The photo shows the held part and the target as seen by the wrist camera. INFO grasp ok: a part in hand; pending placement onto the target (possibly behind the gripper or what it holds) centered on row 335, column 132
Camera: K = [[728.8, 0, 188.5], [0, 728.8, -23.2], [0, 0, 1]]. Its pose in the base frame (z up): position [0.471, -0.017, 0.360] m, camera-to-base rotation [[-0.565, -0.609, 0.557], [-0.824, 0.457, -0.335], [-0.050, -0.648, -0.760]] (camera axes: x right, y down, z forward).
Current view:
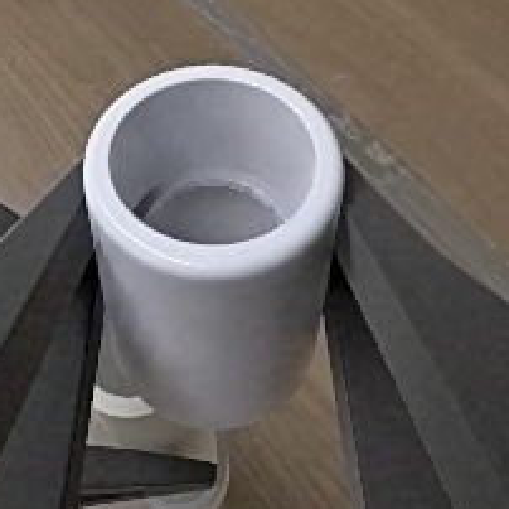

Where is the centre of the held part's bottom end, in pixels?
(213, 319)

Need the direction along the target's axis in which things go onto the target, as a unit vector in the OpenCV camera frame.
[0.05, 0.65, 0.76]

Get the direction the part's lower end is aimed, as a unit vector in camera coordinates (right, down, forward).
[0.02, 0.79, 0.61]

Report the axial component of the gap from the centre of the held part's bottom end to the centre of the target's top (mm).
16.6 mm

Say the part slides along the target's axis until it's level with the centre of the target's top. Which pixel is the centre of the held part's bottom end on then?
(215, 346)

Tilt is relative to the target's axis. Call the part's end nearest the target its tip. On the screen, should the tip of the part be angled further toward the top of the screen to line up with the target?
Yes

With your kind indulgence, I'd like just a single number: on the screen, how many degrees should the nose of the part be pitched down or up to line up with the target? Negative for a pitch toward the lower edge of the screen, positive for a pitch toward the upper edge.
+12°

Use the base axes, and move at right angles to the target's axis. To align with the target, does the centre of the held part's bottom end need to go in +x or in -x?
+x

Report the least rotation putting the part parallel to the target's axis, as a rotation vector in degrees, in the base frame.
[-8, -9, 0]

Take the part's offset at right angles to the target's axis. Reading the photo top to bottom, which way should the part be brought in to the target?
Toward the top

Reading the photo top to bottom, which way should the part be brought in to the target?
Toward the top

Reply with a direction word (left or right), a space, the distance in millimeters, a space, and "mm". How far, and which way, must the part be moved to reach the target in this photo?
left 15.2 mm

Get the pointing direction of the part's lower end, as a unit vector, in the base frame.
[-0.16, 0.14, -0.98]
